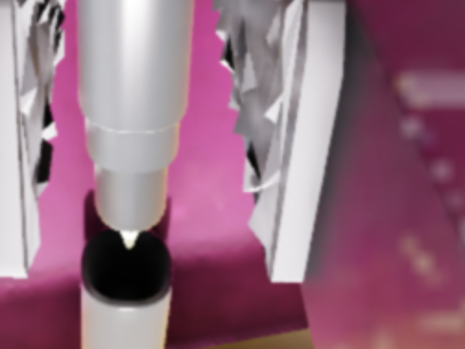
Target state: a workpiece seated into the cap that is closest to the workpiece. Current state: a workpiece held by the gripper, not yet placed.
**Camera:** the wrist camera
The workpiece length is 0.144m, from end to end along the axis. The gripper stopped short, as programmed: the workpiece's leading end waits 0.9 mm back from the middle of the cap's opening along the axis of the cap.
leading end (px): x=129, y=244
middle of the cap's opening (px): x=126, y=263
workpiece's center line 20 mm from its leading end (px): x=131, y=146
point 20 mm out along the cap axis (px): x=132, y=161
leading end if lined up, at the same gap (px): x=127, y=258
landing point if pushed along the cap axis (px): x=129, y=249
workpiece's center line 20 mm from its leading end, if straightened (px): x=134, y=143

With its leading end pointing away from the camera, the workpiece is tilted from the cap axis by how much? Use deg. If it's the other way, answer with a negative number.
1

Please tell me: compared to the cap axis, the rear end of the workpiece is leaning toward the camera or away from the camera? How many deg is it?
toward, 1°

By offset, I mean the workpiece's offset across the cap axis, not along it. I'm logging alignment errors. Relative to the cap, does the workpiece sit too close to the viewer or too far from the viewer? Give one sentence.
It sits too far from the viewer.

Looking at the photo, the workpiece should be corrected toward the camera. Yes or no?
Yes
